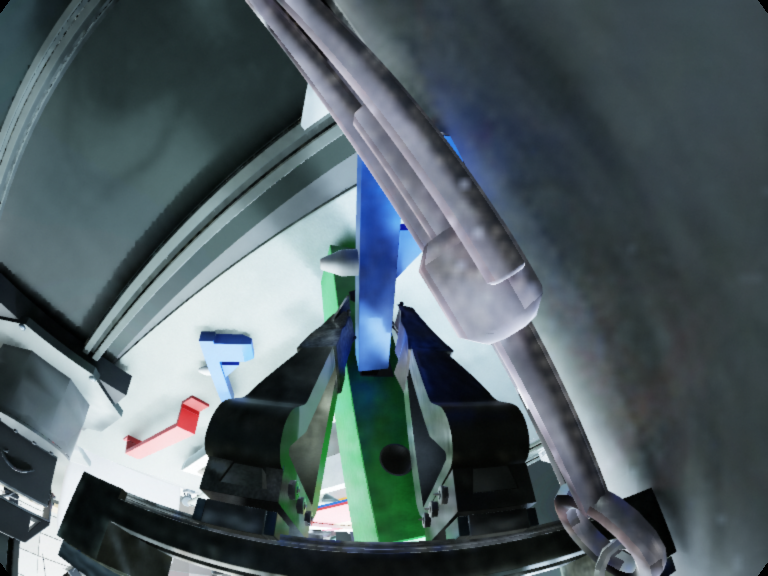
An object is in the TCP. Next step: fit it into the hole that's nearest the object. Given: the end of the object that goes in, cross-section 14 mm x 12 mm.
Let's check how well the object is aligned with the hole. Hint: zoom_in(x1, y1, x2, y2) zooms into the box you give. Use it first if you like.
zoom_in(280, 270, 430, 420)
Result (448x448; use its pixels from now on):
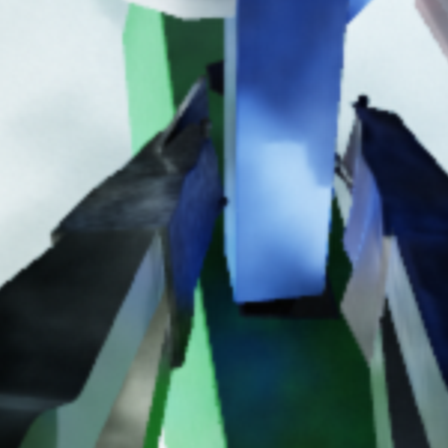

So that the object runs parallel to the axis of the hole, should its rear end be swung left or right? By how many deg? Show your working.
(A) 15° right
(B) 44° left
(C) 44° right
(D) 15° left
Leading end at (273, 272)
30 mm back along its center line: (279, 124)
If it were straight, that would be at (332, 141)
The difference has a component of 55.3 px left
At about 7.13 px/mm, that's 55.3 / 7.13 = 7.8 mm
Its rear end leans asin(7.8 / 30) = 15° that way, so its leading end points right
Answer: A

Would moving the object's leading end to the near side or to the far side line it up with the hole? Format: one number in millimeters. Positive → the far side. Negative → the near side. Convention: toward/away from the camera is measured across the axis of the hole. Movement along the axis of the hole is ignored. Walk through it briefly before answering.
Leading end at (273, 272), hole at (282, 281)
Gap along the axis ≈ 4.8 mm
Pushed straight in, it lands at (265, 290)
Its miss has a component of 14.7 px to the near side
Scale that way ≈ 4.53 px/mm
Offset = 14.7 / 4.53 = 3.2 mm
Answer: 3.2

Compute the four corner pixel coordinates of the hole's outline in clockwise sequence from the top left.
(231, 248), (318, 252), (334, 315), (244, 314)

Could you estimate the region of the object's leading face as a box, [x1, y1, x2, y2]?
[225, 242, 323, 304]

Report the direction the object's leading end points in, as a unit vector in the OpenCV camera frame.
[-0.05, 0.84, 0.55]
